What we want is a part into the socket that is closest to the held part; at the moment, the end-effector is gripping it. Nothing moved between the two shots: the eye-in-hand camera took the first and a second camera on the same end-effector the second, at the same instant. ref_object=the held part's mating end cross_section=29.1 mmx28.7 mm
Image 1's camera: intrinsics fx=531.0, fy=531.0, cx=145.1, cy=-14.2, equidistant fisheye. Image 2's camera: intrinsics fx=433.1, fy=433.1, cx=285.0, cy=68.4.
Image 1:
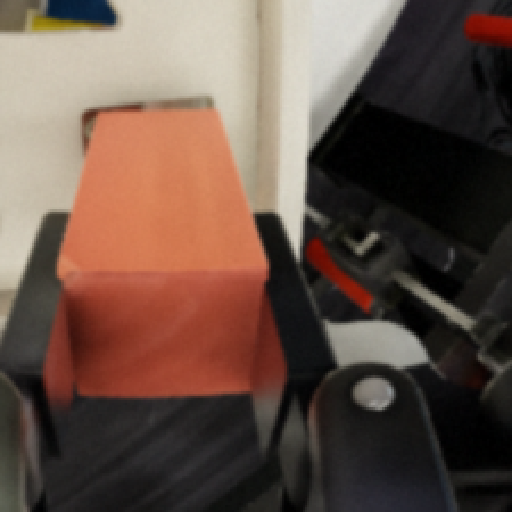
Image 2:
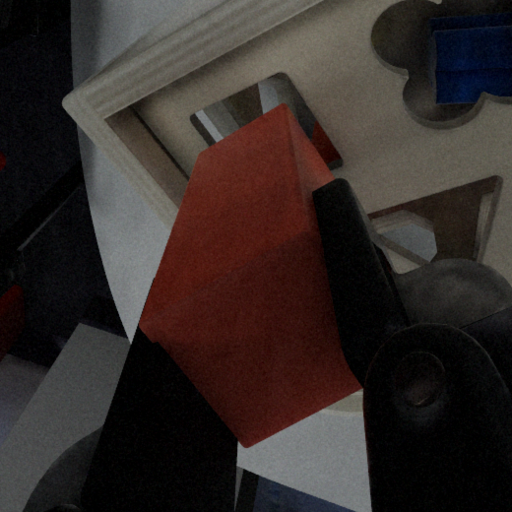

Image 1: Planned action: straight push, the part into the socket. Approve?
No. Tilt the part's tail end 17° right and 5° up in the image, pivoting on its leading end. Move the part 0.0041 m down in the image. Then slide it straight in.
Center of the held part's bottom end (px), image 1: (159, 162)
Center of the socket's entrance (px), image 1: (151, 166)
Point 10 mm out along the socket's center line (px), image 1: (164, 181)
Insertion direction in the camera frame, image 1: [-0.29, -0.06, 0.96]
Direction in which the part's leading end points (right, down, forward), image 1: [0.01, -0.15, 0.99]
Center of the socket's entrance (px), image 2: (265, 140)
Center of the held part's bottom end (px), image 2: (268, 167)
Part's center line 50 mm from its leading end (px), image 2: (270, 298)
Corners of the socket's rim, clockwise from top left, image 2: (186, 117), (284, 69), (346, 165), (250, 200)
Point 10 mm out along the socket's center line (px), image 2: (258, 161)
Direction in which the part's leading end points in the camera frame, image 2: [-0.05, -0.23, 0.97]
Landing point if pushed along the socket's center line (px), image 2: (273, 150)
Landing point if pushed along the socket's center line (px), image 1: (150, 151)
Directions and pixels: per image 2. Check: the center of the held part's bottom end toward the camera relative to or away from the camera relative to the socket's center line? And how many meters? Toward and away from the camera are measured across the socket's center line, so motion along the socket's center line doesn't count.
Away, 0.0026 m
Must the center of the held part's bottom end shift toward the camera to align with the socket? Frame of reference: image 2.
Yes
